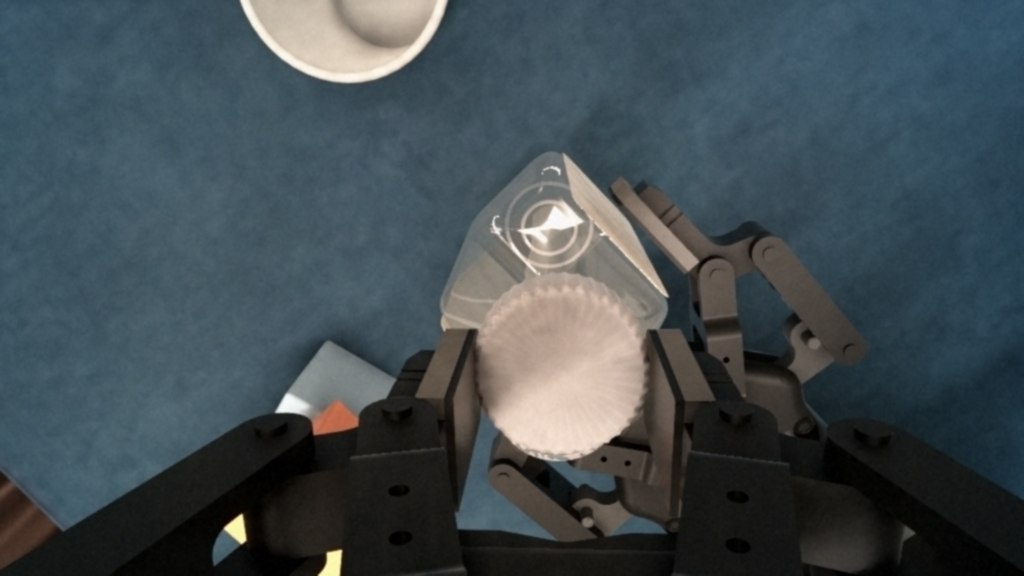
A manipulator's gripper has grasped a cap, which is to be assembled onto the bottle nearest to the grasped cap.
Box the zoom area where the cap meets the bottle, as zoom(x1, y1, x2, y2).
zoom(340, 120, 760, 540)
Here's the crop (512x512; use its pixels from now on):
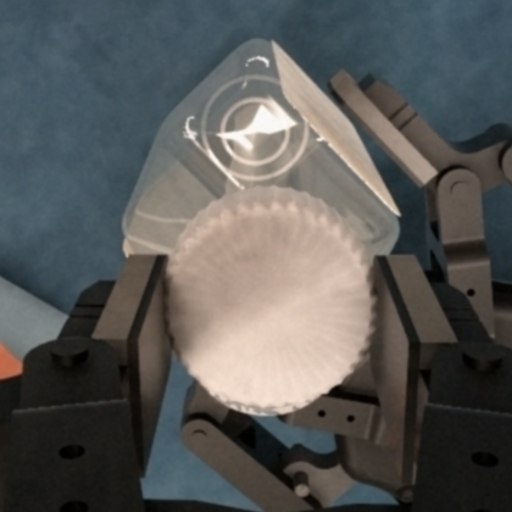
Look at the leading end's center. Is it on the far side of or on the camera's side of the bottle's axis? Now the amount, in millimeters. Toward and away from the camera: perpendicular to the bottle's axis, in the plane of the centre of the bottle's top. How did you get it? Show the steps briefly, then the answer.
Leading end at (268, 284), bottle at (265, 348)
Gap along the axis ≈ 9.5 mm
Pushed straight on, it lands at (267, 264)
Its miss has a component of 83.1 px towards the camera
Scale that way ≈ 4.74 px/mm
Offset = 83.1 / 4.74 = 17.5 mm
Answer: Camera's side, 17.5 mm
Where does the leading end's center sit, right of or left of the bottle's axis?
Right
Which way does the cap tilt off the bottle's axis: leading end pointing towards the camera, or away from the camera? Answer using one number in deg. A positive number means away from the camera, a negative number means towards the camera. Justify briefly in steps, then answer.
If it were straight, the cap would be seen about 23° from end-on
It's seen about 17° from end-on
Its back end leans 23 - 17 = 6° towards the camera, so its leading end points away from the camera
Answer: 6
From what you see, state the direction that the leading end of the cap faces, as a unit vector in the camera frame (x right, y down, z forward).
[0.06, -0.21, 0.98]
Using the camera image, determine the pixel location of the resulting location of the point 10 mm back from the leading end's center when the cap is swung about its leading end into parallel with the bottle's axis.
(269, 306)
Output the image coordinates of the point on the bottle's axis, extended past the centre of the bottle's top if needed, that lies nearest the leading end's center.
(266, 371)
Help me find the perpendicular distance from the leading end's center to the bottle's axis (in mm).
17.6 mm
